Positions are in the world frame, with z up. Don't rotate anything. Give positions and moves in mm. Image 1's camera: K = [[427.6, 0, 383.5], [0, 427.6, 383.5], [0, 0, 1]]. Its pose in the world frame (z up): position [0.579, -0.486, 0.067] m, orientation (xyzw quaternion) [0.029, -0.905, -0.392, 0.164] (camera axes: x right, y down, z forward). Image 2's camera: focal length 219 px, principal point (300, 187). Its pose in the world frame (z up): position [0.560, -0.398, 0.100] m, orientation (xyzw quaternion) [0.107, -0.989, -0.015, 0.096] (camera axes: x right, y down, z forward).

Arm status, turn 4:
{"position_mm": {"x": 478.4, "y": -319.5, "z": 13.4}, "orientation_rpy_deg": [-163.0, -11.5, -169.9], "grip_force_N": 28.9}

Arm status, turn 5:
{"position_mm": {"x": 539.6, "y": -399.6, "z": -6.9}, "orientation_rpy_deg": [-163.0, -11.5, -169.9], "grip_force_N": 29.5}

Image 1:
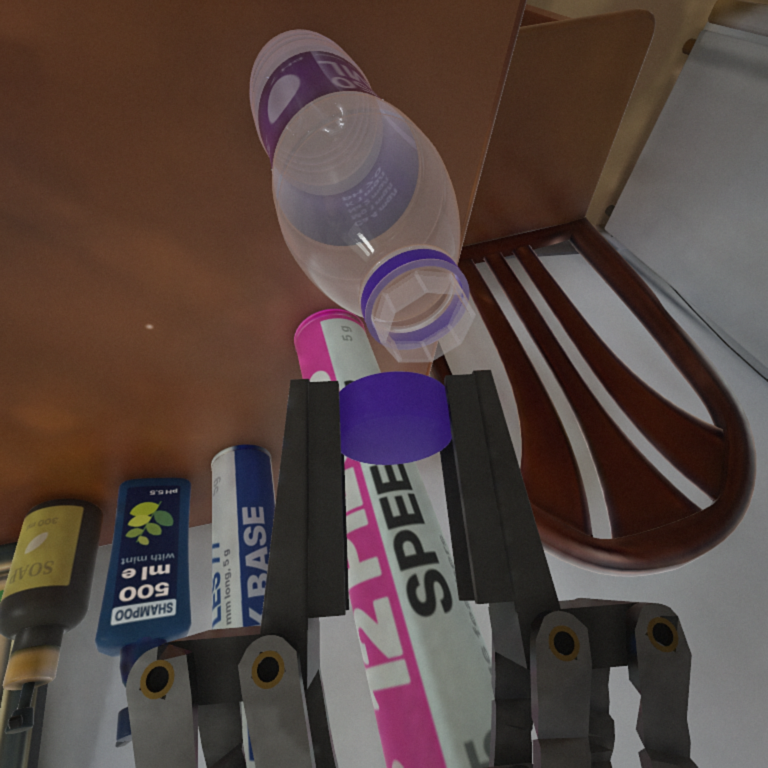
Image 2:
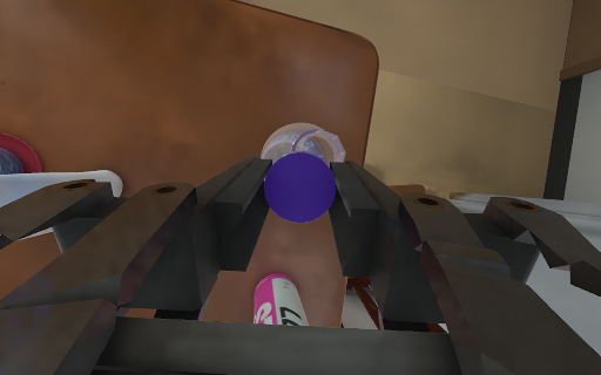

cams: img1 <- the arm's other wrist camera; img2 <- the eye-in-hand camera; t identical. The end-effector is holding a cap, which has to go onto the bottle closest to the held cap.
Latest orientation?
[-163.0, -11.5, -169.9]

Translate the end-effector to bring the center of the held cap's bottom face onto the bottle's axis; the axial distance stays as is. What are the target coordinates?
{"x": 529.3, "y": -418.1, "z": -6.9}

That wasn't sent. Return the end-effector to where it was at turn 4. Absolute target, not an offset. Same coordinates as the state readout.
{"x": 478.4, "y": -319.5, "z": 13.4}
